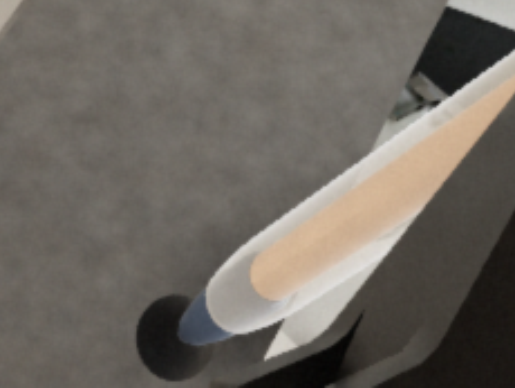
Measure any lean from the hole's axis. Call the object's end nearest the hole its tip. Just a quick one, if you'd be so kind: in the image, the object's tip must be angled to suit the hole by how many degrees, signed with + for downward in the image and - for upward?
-6°
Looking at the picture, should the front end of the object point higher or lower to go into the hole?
higher
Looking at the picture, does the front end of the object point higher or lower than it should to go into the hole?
lower
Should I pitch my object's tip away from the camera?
Yes.
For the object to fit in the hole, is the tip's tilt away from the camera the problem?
No
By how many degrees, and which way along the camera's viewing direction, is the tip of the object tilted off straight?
6° toward the camera
